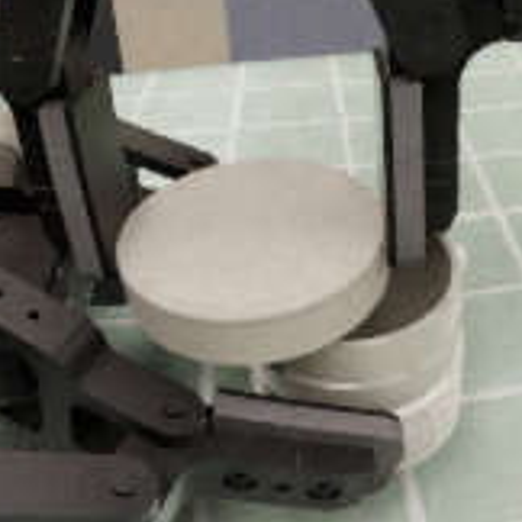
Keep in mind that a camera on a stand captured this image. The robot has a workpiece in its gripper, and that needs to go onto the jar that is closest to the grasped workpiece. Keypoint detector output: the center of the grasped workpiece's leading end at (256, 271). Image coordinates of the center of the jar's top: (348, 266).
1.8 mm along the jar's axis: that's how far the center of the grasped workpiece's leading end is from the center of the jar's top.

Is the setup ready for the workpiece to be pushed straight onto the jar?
Not yet. Shift the workpiece 1.9 cm right. Then push it straight on.
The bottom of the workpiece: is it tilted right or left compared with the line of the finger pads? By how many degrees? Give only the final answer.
0 deg
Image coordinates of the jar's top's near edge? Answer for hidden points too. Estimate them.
(366, 346)
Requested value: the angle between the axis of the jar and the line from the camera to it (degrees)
50 deg
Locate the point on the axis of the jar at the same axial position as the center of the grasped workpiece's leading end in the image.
(348, 259)
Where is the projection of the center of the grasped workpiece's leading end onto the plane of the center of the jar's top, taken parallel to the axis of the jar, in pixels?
(258, 278)
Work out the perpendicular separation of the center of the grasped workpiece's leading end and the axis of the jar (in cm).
1.9 cm
